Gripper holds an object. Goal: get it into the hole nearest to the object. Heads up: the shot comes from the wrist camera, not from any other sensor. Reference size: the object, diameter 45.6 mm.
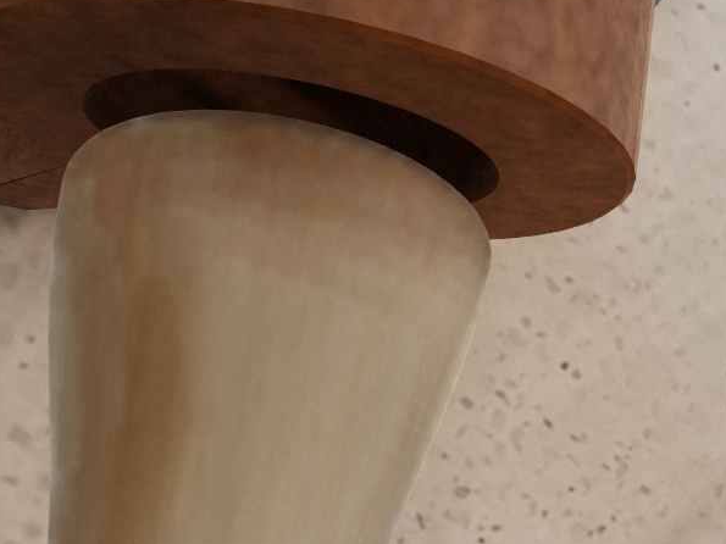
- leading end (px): (280, 203)
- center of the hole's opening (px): (290, 151)
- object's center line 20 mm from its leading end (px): (245, 380)
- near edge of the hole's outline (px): (303, 80)
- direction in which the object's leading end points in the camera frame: [0.16, -0.89, 0.43]
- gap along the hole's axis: 7.1 mm
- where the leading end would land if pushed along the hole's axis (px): (292, 141)
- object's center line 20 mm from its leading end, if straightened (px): (244, 387)
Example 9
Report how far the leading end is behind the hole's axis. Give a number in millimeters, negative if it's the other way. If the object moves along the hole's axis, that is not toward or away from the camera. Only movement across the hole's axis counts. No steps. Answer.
-3.7
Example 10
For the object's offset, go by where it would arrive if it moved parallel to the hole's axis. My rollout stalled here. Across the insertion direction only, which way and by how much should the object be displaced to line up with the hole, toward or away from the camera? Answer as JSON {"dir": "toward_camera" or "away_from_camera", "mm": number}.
{"dir": "away_from_camera", "mm": 3.7}
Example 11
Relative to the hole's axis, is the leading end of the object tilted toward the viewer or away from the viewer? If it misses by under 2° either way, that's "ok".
away
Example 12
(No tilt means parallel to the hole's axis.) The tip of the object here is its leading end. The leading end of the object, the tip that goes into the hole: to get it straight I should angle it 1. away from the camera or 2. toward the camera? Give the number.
2
